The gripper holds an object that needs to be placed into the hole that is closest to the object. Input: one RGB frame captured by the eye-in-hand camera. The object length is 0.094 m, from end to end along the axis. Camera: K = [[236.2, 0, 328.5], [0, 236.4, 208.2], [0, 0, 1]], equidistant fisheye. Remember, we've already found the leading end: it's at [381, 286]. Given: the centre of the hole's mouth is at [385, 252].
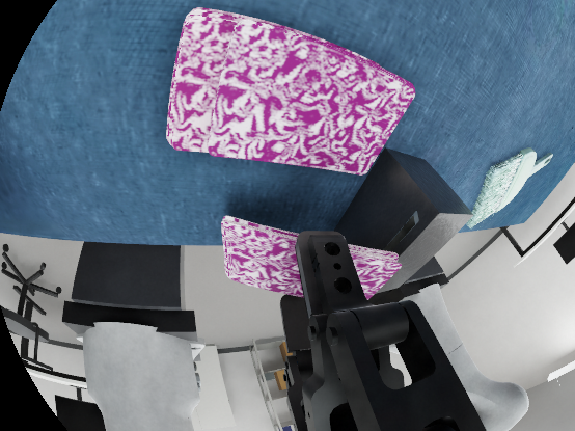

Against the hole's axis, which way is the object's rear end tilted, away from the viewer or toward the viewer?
away

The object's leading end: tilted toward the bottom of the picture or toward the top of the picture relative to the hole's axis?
down

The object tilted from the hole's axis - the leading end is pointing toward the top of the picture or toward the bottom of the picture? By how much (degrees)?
down, 18°

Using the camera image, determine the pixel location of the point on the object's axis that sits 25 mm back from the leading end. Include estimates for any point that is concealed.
[341, 279]

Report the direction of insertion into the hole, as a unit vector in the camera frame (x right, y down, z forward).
[0.86, 0.04, 0.51]

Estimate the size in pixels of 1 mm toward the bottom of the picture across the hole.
1.7

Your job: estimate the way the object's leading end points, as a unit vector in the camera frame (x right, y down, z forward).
[0.96, 0.23, 0.15]

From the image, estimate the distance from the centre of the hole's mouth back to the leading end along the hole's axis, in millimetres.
3.3 mm

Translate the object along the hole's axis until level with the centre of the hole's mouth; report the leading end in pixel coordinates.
[385, 285]
